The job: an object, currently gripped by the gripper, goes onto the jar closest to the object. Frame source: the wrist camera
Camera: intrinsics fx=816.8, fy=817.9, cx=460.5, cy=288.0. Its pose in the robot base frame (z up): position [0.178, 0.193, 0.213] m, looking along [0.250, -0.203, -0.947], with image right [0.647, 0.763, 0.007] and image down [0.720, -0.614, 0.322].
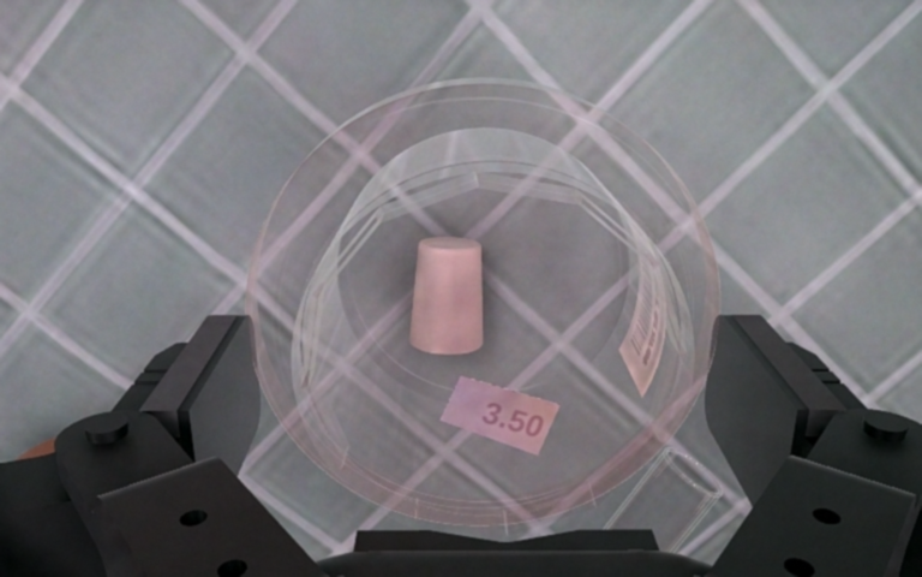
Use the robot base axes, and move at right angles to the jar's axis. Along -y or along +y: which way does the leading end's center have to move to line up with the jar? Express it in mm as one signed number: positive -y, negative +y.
+8
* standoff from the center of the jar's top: 4 mm
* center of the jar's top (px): (492, 372)
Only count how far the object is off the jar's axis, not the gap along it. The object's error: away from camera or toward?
Toward the camera.
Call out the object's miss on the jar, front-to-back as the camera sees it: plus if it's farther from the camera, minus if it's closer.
-15 mm
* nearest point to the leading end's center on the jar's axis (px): (493, 379)
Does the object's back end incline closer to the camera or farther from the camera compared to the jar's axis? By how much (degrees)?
1 degree farther
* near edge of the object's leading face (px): (458, 78)
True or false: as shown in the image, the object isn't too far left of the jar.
False
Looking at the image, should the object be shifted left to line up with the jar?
No
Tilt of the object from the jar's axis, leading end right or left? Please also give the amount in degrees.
0 degrees
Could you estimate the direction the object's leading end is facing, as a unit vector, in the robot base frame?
[-0.02, 0.02, -1.00]
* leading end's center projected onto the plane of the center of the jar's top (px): (481, 300)
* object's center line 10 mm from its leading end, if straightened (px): (483, 327)
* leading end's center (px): (481, 307)
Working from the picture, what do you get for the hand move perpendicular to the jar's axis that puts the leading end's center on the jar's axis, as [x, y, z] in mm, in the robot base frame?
[12.8, -7.7, 0.0]
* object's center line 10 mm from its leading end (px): (483, 328)
